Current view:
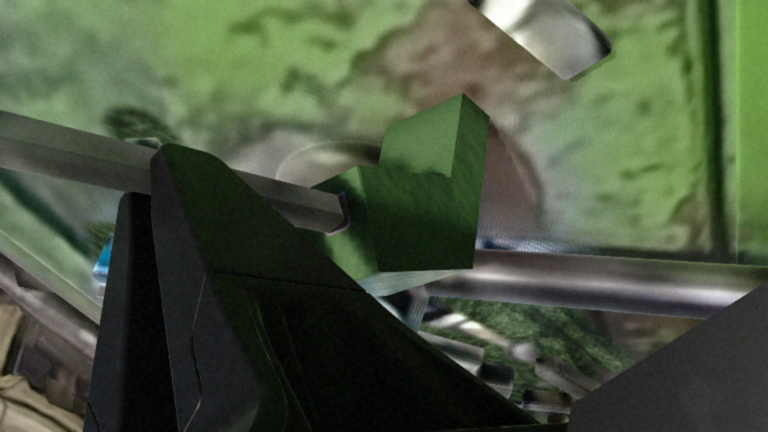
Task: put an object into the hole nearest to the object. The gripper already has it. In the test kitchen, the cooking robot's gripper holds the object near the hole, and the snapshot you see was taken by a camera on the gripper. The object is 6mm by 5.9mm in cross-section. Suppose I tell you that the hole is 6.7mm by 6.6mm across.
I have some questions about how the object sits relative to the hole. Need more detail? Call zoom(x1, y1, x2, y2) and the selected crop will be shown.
zoom(230, 150, 370, 290)
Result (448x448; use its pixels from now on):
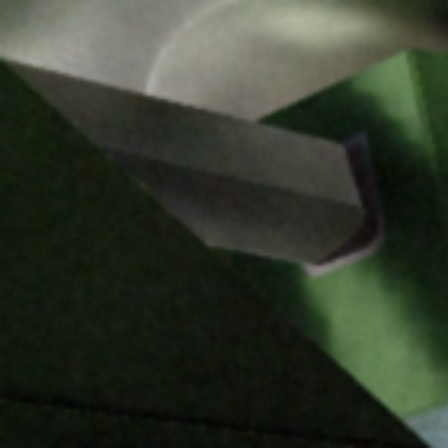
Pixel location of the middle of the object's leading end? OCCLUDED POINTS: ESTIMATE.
(333, 210)
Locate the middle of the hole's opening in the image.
(333, 207)
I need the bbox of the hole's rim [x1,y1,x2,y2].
[287, 142, 381, 271]
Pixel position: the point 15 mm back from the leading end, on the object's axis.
(146, 168)
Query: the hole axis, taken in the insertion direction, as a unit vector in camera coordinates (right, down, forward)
[0.63, 0.03, 0.77]
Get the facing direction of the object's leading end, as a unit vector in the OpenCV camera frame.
[0.68, 0.16, 0.71]
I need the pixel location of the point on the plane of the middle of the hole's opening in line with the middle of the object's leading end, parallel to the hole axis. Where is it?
(353, 211)
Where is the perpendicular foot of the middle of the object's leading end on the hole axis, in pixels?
(313, 206)
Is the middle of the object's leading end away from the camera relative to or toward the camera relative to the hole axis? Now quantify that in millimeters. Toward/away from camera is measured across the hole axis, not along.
toward, 2 mm
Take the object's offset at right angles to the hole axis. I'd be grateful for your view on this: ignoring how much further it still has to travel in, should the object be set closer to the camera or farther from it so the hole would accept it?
farther
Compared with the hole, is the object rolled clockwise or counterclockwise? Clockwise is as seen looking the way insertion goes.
counterclockwise
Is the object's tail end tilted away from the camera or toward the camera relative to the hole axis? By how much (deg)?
away, 5°
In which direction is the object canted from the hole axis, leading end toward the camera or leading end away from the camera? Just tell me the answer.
toward
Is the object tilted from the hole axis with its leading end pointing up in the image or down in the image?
down
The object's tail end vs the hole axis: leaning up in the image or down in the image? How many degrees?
up, 7°
